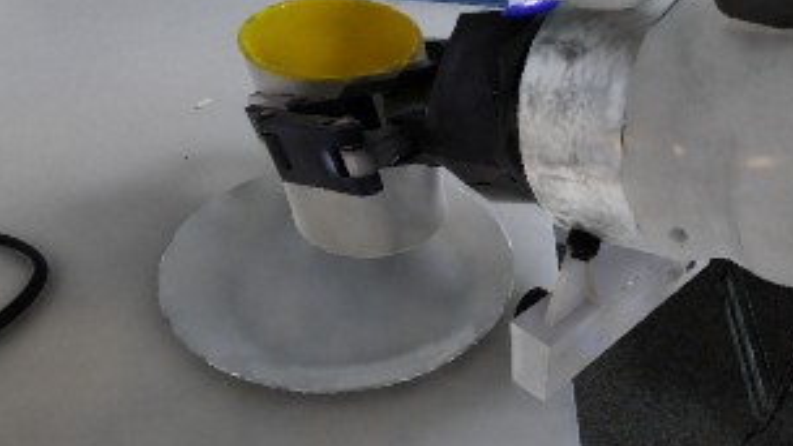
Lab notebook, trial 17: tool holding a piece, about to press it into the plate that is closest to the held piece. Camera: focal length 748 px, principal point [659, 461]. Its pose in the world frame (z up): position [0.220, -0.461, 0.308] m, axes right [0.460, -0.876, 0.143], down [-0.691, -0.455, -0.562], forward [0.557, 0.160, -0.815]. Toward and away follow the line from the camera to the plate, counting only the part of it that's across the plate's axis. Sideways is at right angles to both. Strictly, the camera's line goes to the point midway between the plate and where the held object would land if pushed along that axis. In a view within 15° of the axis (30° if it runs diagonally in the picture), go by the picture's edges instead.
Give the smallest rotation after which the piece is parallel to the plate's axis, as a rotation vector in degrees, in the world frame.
[2, -1, 0]
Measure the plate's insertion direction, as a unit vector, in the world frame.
[0.00, 0.00, -1.00]
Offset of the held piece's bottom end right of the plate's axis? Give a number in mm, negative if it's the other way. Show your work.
Bottom at [372, 212], plate at [345, 262]
Gap along the axis ≈ 16.2 mm
Pushed straight in, it lands at [377, 235]
Its miss has a component of 37.0 px right
Scale that way ≈ 1.84 px/mm
Offset = 37.0 / 1.84 = 20.1 mm
Answer: 20.1
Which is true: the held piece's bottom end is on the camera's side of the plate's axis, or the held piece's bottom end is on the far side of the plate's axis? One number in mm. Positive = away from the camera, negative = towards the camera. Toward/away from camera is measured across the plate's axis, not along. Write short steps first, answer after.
Bottom at [372, 212], plate at [345, 262]
Gap along the axis ≈ 16.2 mm
Pushed straight in, it lands at [377, 235]
Its miss has a component of 23.5 px away from the camera
Scale that way ≈ 1.18 px/mm
Offset = 23.5 / 1.18 = 19.9 mm
Answer: 19.9
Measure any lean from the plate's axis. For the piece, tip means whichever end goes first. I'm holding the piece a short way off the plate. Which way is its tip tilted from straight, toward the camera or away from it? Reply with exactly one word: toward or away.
toward
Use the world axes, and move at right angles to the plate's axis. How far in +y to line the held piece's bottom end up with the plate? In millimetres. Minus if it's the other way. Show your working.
Move right ≈ -20.1 mm, along [0.75, -0.67, 0.00]
Move away from the camera ≈ -20.0 mm, along [0.67, 0.75, 0.00]
y: -20.1 × -0.67 + -20.0 × 0.75 = -1.5 mm
Answer: -1.5
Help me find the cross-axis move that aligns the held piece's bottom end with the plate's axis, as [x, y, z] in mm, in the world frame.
[-28.3, -1.5, 0.0]
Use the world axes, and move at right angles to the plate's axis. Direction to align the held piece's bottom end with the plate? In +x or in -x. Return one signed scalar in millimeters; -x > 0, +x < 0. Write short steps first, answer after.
Move right ≈ -20.1 mm, along [0.75, -0.67, 0.00]
Move away from the camera ≈ -20.0 mm, along [0.67, 0.75, 0.00]
x: -20.1 × 0.75 + -20.0 × 0.67 = -28.5 mm
Answer: 28.5
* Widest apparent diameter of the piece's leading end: 152 px
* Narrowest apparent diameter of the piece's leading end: 88 px
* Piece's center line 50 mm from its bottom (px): [353, 128]
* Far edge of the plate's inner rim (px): [325, 164]
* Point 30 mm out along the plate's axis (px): [334, 218]
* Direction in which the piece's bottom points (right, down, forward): [-0.11, 0.59, 0.80]
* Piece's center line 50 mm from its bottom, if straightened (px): [356, 131]
